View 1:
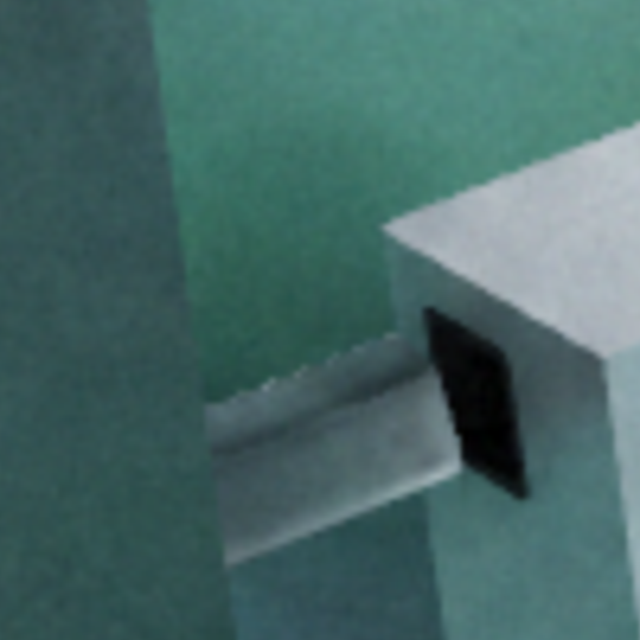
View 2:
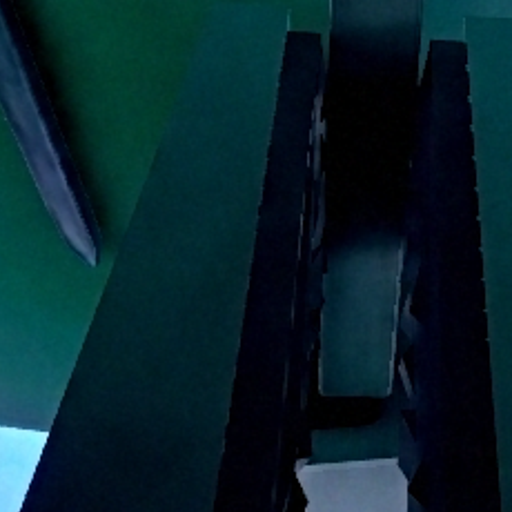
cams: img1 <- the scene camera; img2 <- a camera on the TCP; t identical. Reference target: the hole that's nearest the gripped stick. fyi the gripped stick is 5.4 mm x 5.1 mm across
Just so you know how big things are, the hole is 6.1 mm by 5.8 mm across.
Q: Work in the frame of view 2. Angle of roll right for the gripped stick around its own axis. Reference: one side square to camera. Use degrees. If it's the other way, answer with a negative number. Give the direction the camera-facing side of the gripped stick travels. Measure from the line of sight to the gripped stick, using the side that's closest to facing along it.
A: +2
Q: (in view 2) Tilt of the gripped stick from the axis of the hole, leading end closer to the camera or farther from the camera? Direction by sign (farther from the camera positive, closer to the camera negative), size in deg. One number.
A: -3
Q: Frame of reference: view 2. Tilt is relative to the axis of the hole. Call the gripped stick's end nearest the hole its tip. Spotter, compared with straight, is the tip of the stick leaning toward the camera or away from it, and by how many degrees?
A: Toward the camera, 3°
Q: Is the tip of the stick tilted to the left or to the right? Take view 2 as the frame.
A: The tip is tilted to the left.
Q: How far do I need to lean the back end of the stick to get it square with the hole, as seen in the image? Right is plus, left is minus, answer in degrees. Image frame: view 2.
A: -11°
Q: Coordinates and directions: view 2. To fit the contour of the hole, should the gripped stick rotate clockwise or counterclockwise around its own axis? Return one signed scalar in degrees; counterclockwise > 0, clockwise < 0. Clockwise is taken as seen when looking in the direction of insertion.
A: -2
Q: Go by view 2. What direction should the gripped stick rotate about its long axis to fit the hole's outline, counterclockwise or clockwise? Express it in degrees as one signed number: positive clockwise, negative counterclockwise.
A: +2
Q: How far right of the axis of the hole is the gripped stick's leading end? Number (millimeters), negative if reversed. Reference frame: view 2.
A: +1.8
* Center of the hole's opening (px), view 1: [476, 403]
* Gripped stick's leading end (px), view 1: [433, 400]
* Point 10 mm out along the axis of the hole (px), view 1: [279, 484]
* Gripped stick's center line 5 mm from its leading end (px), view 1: [329, 442]
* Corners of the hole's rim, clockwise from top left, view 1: [432, 321], [502, 362], [520, 486], [451, 442]
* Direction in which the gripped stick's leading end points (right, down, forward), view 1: [0.91, -0.38, 0.16]
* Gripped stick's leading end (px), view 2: [355, 368]
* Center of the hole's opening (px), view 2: [331, 381]
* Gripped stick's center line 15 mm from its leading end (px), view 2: [364, 207]
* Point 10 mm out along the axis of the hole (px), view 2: [308, 291]
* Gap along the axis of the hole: 1.1 mm
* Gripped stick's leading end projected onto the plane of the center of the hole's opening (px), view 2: [357, 377]
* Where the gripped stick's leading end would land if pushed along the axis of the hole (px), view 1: [454, 391]
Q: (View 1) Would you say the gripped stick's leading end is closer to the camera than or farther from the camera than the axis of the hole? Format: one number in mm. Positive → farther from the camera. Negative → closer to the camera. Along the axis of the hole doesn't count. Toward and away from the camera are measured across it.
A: +1.7
